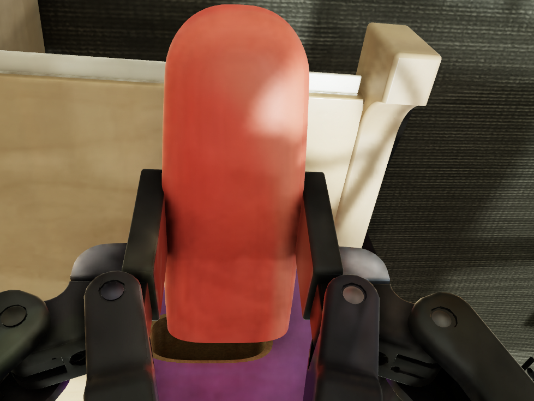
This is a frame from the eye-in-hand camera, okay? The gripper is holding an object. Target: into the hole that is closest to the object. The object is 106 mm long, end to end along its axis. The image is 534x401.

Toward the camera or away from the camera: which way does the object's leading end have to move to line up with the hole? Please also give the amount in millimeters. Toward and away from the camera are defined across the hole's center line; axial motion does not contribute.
5.3 mm away
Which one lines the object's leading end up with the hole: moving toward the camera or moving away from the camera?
away
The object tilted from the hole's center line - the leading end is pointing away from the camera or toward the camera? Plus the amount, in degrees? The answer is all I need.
1° away
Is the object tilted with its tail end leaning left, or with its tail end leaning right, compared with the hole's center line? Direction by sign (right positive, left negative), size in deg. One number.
-1
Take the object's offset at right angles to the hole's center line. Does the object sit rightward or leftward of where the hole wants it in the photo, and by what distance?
Rightward, 6.9 mm
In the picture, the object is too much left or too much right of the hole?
Too much right
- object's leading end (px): (228, 320)
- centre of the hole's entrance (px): (208, 336)
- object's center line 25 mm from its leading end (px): (230, 269)
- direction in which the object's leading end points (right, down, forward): [-0.06, 0.80, 0.60]
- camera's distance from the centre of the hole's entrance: 19.2 cm
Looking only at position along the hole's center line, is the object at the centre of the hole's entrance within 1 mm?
no
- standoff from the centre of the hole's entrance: 15.8 mm
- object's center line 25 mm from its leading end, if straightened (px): (232, 269)
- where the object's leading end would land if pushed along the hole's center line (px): (226, 348)
